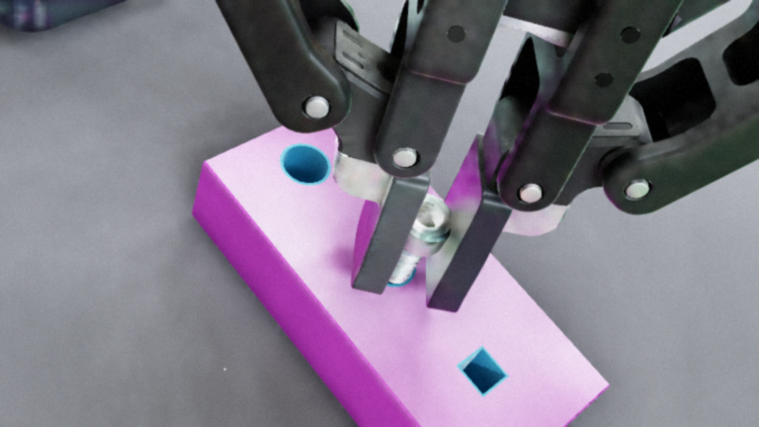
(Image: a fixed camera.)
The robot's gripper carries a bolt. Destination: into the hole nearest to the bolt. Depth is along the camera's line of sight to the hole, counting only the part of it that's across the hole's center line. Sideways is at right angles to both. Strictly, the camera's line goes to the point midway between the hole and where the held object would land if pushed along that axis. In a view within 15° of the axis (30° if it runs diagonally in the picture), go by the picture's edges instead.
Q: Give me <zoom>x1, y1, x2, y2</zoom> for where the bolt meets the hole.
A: <zoom>320, 190, 460, 330</zoom>
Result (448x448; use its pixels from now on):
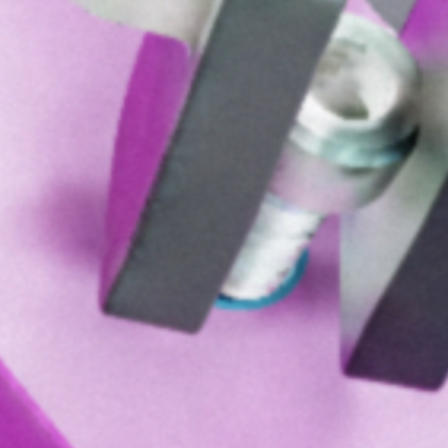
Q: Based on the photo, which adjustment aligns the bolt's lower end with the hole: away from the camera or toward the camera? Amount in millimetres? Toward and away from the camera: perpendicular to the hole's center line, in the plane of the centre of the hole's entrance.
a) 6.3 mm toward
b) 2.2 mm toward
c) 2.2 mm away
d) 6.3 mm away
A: c
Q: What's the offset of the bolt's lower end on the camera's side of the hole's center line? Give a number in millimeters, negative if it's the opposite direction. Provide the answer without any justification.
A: 2.2
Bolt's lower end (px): (237, 252)
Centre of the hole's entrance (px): (225, 233)
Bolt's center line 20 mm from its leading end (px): (330, 107)
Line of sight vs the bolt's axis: 36°
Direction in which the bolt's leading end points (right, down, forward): [-0.31, 0.55, 0.78]
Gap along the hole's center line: 1.9 mm
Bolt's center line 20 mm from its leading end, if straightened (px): (327, 107)
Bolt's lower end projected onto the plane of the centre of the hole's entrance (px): (230, 265)
